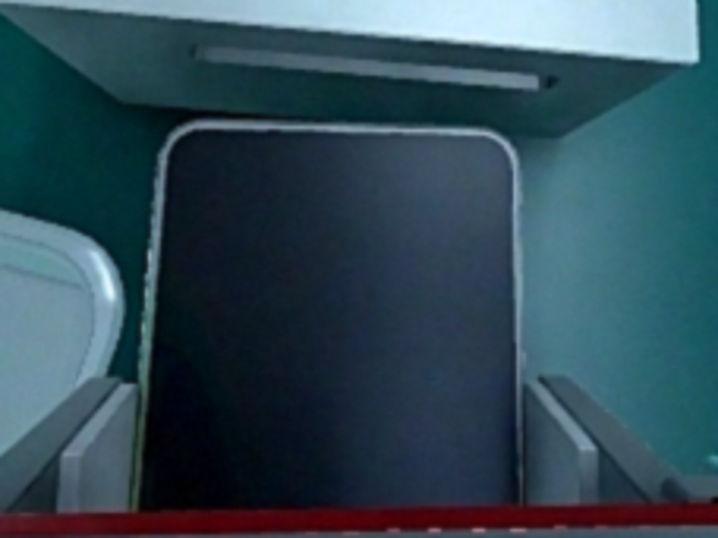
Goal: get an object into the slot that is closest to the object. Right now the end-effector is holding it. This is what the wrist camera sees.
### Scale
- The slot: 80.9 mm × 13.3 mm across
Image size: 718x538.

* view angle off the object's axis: 83 deg
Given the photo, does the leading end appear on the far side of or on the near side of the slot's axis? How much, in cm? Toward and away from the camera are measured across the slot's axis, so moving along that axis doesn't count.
Unclear from this view: somewhere between 0.50 cm to the near side and 0.70 cm to the far side. I'd look again from closer, or from another side.
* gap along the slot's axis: 1.18 cm
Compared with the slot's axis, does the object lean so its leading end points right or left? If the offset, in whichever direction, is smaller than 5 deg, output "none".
none
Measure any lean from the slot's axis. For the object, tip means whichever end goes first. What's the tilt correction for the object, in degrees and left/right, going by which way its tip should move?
3° right
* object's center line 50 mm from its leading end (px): (335, 365)
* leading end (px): (343, 123)
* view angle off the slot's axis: 76 deg
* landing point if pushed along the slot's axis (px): (348, 71)
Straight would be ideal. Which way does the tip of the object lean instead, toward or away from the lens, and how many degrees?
Toward the lens, 2°
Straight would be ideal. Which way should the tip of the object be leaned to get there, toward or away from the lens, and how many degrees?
Away from the lens, 2°
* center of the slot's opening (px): (373, 68)
